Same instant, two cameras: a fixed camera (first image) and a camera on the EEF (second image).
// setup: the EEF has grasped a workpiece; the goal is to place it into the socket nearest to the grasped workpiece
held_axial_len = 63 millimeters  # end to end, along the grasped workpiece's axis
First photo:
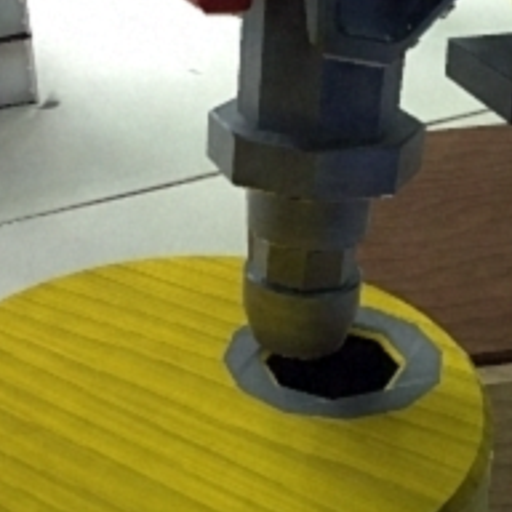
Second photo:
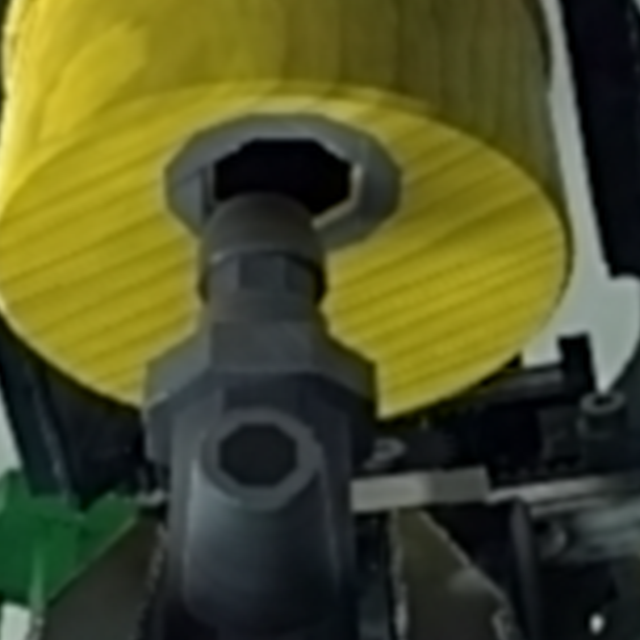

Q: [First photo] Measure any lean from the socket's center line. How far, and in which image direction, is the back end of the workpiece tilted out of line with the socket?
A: 4° to the right

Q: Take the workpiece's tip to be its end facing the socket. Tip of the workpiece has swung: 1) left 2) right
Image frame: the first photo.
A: 1

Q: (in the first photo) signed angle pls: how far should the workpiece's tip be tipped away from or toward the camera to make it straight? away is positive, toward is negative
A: +2°

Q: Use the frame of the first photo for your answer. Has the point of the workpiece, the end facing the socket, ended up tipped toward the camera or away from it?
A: Toward the camera

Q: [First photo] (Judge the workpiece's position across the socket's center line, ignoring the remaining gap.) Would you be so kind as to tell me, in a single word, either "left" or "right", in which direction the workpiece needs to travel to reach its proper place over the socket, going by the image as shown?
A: right

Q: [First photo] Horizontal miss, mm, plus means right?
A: -4 mm

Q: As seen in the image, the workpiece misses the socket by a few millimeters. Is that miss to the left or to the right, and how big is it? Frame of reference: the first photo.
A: To the left, 4 mm
